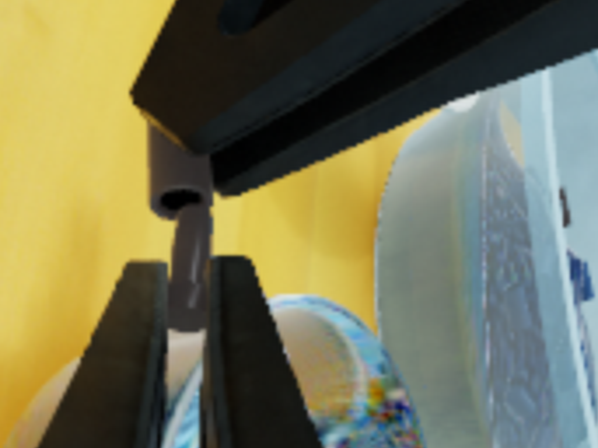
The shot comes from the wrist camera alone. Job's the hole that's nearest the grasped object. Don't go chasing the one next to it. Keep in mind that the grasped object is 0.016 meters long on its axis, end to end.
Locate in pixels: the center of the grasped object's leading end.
(195, 214)
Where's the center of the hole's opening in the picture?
(181, 203)
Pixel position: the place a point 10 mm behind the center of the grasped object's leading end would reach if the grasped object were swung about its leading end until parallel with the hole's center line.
(197, 279)
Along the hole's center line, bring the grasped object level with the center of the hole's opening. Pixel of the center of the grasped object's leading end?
(194, 203)
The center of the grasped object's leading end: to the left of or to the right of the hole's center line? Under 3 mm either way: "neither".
neither
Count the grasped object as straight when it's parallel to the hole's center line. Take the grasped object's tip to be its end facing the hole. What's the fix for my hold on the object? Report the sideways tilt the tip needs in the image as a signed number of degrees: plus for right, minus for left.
-6°
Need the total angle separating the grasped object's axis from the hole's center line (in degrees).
6
